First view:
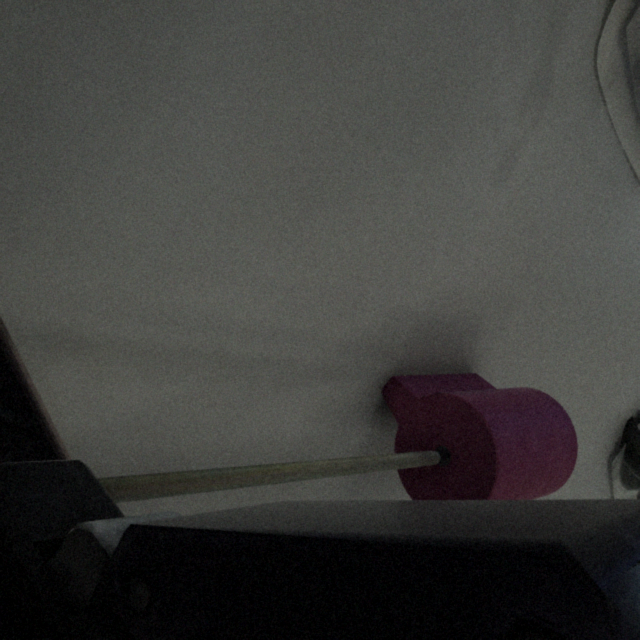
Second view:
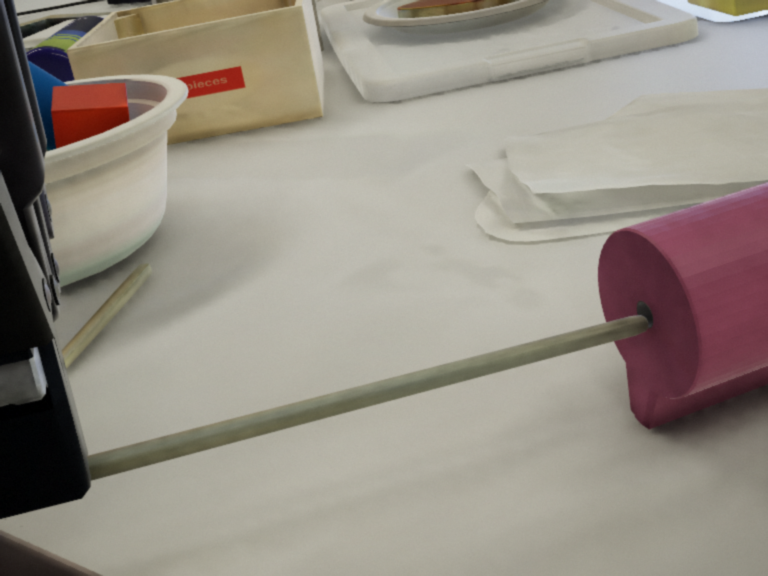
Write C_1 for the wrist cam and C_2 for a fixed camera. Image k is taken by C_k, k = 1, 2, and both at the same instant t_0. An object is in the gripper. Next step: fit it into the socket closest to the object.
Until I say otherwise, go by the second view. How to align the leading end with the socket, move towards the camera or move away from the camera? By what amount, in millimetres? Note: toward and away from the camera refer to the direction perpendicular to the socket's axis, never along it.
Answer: away, 0.5 mm

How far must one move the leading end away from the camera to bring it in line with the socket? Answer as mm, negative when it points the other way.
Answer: 0.5

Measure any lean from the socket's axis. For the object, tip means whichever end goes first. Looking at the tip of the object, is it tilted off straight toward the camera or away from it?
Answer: Toward

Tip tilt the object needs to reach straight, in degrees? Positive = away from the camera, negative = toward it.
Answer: +3°
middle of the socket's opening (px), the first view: (442, 456)
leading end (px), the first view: (436, 457)
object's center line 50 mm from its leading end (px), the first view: (336, 467)
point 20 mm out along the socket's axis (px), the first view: (402, 462)
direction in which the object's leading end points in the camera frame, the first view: [0.67, 0.09, 0.74]
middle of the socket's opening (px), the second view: (644, 314)
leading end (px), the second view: (645, 322)
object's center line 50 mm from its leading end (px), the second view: (439, 376)
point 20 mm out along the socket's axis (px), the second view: (568, 341)
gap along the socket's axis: 0.8 mm
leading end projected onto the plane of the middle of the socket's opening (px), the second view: (648, 321)
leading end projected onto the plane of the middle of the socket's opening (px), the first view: (437, 457)

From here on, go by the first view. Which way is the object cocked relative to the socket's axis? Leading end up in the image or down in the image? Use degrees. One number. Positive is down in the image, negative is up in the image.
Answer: 2

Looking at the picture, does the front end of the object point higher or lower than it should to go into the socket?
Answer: lower
